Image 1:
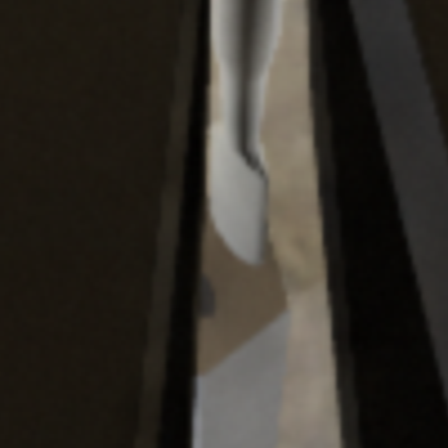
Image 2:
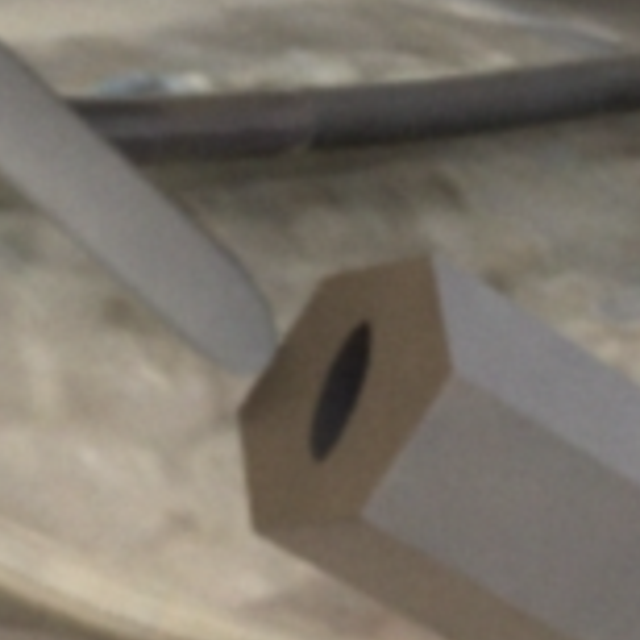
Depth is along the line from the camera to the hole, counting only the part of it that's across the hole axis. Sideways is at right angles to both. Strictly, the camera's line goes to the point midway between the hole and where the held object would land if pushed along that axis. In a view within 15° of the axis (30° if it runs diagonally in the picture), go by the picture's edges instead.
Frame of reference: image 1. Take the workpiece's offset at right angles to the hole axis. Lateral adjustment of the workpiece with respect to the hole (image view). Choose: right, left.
Left
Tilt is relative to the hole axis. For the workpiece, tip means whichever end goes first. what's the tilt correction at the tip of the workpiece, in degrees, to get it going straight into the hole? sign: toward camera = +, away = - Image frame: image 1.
+10°
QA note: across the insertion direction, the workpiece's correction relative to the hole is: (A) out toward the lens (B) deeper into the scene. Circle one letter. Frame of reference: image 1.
A
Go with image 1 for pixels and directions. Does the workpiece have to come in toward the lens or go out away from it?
in
